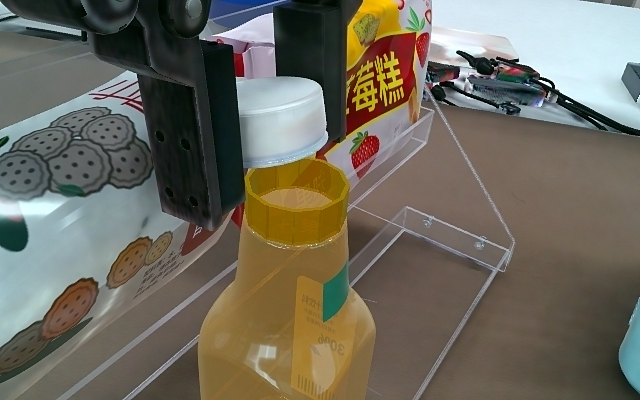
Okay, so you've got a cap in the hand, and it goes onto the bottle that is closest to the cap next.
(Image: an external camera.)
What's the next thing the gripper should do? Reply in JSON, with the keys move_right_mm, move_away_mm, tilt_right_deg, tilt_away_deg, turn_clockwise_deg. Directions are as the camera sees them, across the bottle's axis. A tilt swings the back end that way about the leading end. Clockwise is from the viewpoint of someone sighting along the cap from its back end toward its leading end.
{"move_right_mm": 9.8, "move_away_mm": -9.9, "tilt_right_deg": 9, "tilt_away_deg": -8, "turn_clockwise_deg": 0}

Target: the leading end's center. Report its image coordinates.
[267, 143]

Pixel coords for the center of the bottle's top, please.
[297, 181]

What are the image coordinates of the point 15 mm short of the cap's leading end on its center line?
[260, 98]

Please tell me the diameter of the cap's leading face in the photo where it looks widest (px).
122 px

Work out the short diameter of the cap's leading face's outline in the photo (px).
43 px

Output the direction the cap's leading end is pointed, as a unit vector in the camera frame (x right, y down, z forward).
[0.10, 0.89, 0.45]

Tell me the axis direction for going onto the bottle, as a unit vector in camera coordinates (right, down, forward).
[-0.07, 0.83, 0.56]

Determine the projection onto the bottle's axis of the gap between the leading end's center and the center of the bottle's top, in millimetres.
7.5 mm

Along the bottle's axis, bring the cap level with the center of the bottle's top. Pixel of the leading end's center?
[267, 164]

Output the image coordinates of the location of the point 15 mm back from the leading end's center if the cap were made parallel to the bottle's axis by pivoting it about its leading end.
[268, 100]

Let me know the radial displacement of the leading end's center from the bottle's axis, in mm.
13.9 mm
